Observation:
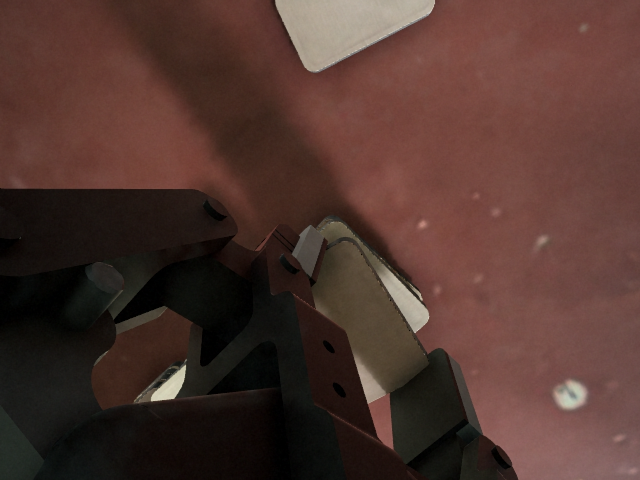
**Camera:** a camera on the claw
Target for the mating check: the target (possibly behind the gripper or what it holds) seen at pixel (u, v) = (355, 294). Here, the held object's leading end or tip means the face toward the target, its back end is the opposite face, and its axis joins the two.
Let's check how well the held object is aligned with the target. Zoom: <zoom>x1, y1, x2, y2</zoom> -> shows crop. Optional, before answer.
<zoom>230, 160, 520, 450</zoom>
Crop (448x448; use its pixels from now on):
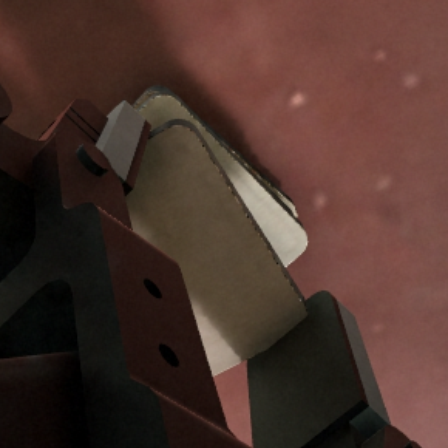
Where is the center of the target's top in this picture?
[193, 208]
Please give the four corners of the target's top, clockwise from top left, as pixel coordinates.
[70, 175], [164, 85], [317, 242], [220, 324]
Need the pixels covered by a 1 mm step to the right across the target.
4.6
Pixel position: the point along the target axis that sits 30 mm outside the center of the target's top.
[189, 260]
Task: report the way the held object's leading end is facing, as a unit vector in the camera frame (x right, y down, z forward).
[0.09, -0.27, 0.96]
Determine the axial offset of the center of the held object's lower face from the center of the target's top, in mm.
22.3
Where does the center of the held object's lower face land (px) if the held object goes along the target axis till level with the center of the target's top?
[190, 211]
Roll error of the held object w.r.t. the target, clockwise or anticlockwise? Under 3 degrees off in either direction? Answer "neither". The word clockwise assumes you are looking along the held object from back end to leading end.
Clockwise
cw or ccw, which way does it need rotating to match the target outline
ccw
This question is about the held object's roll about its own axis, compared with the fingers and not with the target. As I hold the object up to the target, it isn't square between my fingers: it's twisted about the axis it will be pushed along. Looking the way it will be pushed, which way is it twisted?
Clockwise
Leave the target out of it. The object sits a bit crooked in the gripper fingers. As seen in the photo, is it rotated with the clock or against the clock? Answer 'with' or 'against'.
with
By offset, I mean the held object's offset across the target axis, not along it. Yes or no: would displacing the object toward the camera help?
Yes
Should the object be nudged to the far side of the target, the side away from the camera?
No
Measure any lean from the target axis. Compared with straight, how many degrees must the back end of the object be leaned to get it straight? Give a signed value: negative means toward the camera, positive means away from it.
-3°
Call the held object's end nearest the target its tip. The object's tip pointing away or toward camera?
toward
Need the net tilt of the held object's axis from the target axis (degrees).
3
